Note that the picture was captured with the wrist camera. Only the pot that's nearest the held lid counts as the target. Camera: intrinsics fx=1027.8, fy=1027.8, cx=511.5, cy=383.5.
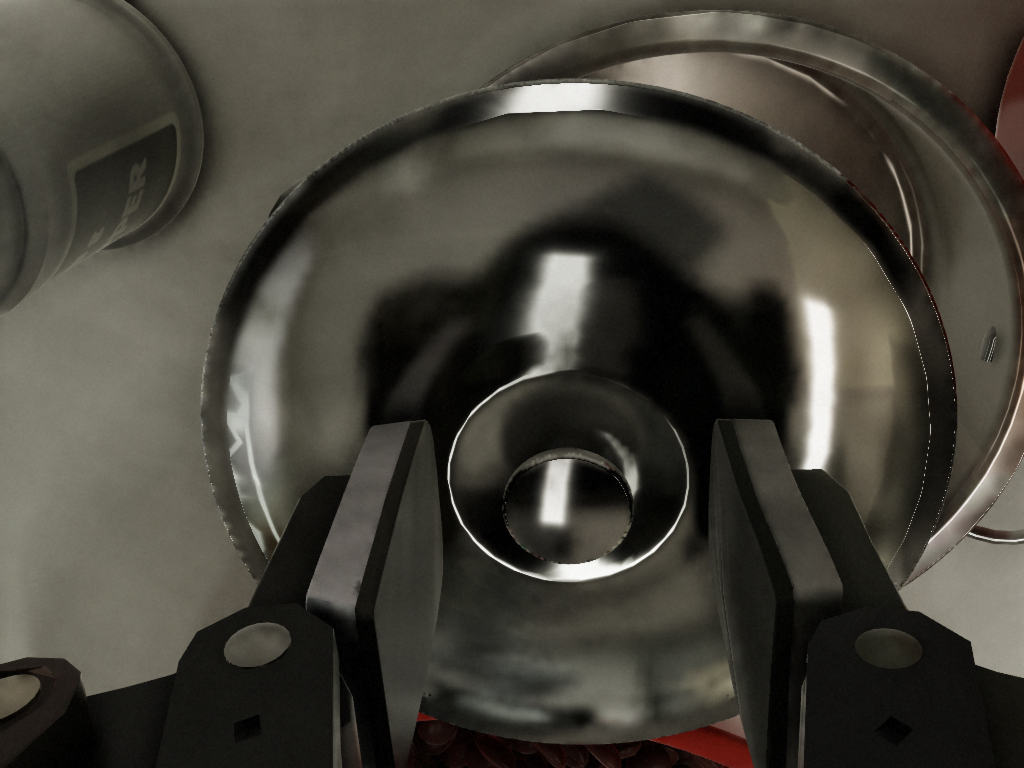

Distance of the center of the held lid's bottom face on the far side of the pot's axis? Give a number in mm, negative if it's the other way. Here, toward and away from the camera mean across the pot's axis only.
+0.7
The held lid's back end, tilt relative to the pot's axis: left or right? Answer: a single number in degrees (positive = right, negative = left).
+1
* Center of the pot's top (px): (689, 376)
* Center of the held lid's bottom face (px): (569, 460)
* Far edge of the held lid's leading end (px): (587, 741)
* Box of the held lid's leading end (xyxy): [201, 80, 955, 740]
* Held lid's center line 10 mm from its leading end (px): (568, 503)
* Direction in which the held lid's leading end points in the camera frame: [0.07, -0.43, 0.90]
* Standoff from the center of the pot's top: 21.8 mm
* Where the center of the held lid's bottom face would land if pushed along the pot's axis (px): (575, 384)
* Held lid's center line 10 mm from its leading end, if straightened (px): (565, 503)
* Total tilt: 2 deg
